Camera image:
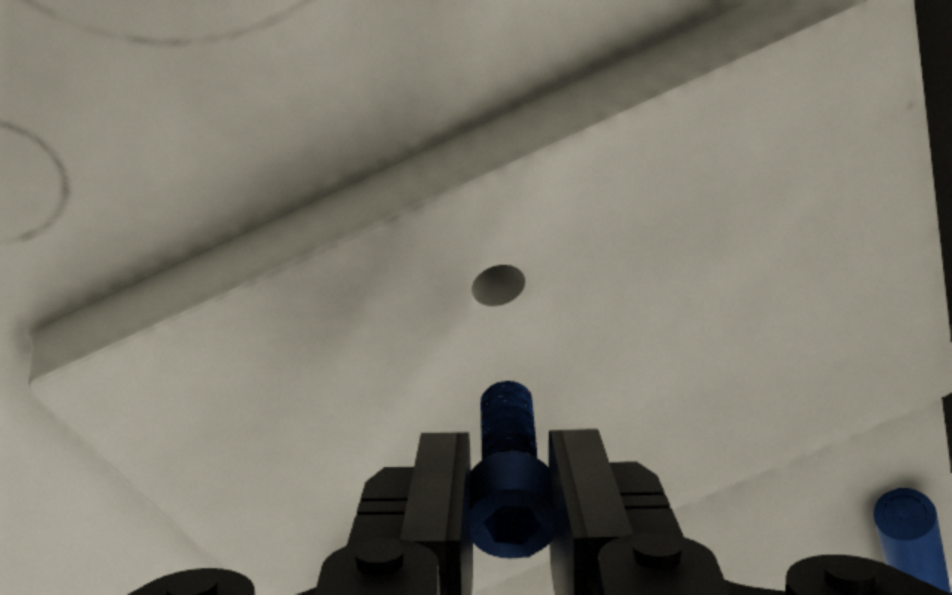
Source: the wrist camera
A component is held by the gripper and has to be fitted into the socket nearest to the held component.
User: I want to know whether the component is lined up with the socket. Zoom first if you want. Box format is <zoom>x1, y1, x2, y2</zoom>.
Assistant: <zoom>310, 200, 670, 560</zoom>
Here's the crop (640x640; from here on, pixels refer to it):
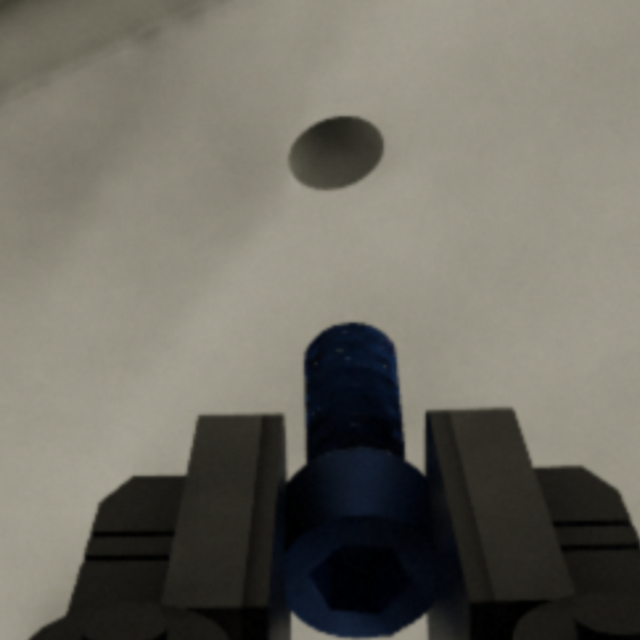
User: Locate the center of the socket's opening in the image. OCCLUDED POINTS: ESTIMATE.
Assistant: (336, 154)
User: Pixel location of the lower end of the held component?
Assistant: (350, 357)
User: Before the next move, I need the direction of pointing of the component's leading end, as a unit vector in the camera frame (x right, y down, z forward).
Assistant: [0.00, -0.51, 0.86]
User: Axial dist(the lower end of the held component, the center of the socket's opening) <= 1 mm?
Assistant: no
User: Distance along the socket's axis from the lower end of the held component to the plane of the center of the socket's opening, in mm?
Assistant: 21 mm
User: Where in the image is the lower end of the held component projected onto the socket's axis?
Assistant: (391, 310)
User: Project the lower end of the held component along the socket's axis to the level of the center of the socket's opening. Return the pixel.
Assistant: (299, 199)
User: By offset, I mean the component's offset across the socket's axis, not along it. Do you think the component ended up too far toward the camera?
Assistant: No
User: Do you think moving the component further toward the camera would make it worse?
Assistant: No
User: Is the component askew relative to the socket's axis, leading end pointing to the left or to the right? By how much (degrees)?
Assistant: 9° right
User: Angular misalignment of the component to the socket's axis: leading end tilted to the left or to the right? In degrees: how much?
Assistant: 9° right
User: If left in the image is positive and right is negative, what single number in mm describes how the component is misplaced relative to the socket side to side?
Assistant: +5 mm
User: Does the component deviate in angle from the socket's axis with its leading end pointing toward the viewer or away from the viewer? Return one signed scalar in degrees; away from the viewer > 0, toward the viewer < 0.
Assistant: 15
